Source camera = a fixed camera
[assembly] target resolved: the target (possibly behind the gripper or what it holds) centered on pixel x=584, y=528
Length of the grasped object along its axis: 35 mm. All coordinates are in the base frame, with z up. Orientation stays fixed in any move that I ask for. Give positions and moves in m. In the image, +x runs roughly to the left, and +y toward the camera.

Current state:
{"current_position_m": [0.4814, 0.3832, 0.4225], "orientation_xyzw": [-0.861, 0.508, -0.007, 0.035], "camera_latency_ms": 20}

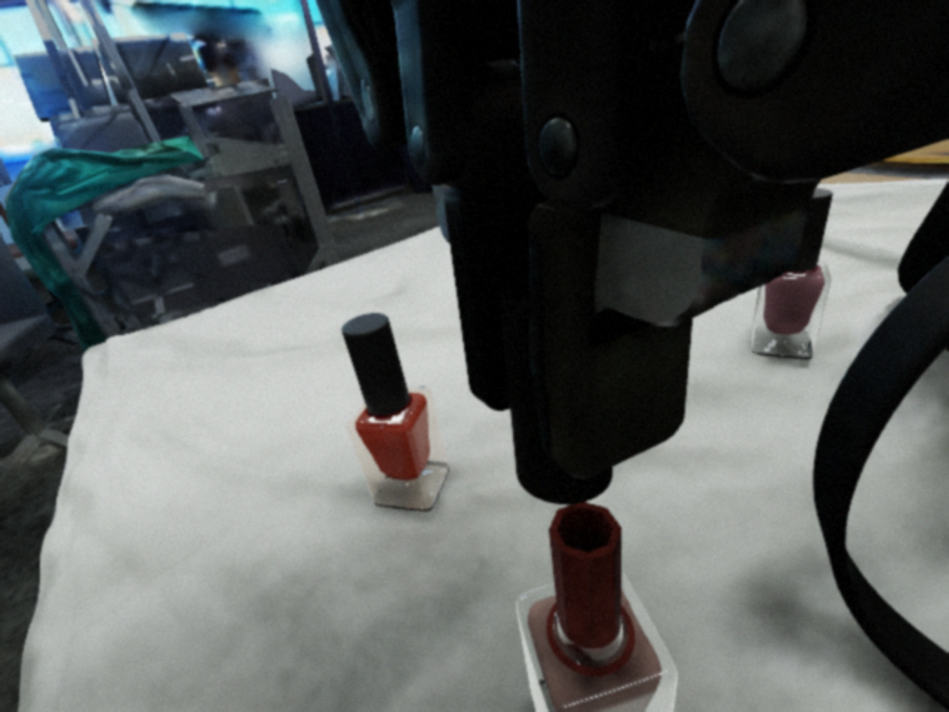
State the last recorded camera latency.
20 ms
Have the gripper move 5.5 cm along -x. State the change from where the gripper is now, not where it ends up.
[-0.0550, 0.0000, 0.0000]
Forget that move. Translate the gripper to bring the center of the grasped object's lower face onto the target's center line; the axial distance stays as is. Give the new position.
[0.4791, 0.3882, 0.4225]
